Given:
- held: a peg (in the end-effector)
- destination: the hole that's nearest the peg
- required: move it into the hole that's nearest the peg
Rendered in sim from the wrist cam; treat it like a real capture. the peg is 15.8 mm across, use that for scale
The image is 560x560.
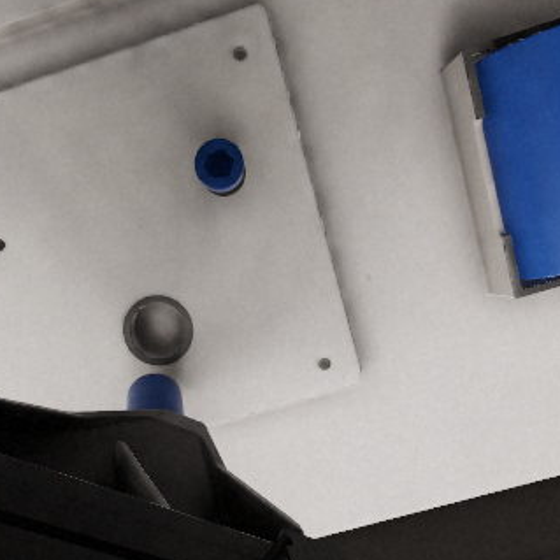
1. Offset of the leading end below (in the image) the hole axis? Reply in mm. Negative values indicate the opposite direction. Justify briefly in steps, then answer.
Leading end at (154, 397), hole at (158, 330)
Gap along the axis ≈ 10.3 mm
Pushed straight in, it lands at (159, 390)
Its miss has a component of 59.2 px down in the image
Scale that way ≈ 3.26 px/mm
Offset = 59.2 / 3.26 = 18.2 mm
Final answer: +18.2
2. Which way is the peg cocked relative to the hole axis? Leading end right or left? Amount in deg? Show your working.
Leading end at (154, 397)
10 mm back along its center line: (155, 413)
If it were straight, that would be at (149, 405)
The difference has a component of 5.6 px right
At about 3.61 px/mm, that's 5.6 / 3.61 = 1.6 mm
Its tail end leans asin(1.6 / 10) = 9° that way, so its leading end points left
Final answer: Left, 9°
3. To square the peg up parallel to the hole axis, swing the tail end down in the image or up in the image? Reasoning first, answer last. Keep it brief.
Leading end at (154, 397)
10 mm back along its center line: (155, 413)
If it were straight, that would be at (149, 405)
The difference has a component of 9.1 px down in the image
At about 3.53 px/mm, that's 9.1 / 3.53 = 2.6 mm
Its tail end leans asin(2.6 / 10) = 15° that way, so its leading end points up in the image
Final answer: Up
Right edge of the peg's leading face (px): (182, 395)
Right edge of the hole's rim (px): (186, 331)
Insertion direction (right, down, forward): [0.04, -0.20, 0.98]
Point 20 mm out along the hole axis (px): (147, 339)
